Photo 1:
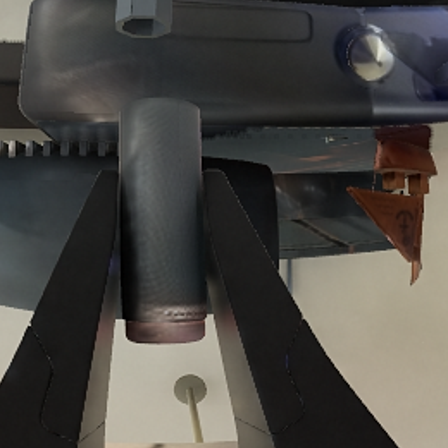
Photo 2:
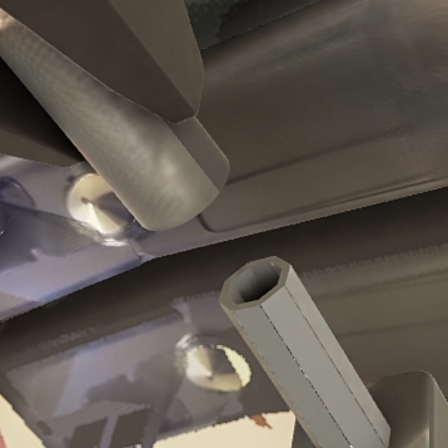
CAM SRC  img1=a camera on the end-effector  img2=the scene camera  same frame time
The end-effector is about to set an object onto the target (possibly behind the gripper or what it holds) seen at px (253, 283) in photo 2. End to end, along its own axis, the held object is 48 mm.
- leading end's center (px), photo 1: (159,113)
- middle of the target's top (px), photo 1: (143,27)
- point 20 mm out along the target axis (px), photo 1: (140,116)
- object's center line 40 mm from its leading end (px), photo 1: (164,304)
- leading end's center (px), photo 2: (182,190)
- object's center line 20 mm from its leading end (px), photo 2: (109,99)
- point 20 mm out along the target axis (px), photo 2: (192,188)
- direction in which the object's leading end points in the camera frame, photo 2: [0.61, 0.65, 0.46]
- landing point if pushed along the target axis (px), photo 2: (237,274)
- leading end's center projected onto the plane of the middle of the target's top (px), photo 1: (161,33)
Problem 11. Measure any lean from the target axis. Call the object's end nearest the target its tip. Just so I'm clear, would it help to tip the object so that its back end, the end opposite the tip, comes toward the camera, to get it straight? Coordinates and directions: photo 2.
No
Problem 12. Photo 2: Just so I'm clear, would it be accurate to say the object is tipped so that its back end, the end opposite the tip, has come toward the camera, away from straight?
Yes
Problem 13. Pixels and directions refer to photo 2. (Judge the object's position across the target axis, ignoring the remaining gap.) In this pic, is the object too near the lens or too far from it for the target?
Too far
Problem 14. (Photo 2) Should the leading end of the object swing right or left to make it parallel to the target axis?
left
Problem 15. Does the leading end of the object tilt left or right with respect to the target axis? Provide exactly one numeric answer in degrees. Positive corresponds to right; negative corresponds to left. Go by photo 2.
+5
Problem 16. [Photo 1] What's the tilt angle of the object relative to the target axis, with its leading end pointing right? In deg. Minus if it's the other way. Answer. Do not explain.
-1
